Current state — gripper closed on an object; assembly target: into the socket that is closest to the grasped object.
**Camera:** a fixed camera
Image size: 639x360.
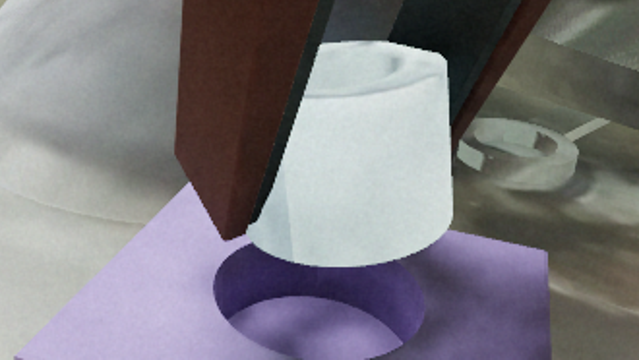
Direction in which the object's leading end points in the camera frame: [0.11, 0.95, 0.28]
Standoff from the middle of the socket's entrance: 17.7 mm
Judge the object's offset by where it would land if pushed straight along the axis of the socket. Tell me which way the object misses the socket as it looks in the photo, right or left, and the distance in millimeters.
Right, 3.7 millimeters
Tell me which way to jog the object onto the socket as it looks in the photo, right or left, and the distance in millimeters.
Left, 3.7 millimeters
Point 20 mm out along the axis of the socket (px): (327, 196)
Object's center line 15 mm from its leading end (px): (339, 135)
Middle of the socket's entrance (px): (318, 288)
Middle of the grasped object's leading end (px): (346, 211)
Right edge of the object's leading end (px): (452, 208)
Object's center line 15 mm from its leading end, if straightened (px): (354, 136)
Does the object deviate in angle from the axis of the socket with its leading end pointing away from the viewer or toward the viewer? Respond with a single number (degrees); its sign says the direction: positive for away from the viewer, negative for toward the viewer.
-1
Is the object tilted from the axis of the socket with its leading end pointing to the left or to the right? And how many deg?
10° right
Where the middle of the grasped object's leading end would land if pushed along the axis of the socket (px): (337, 293)
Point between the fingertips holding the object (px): (318, 149)
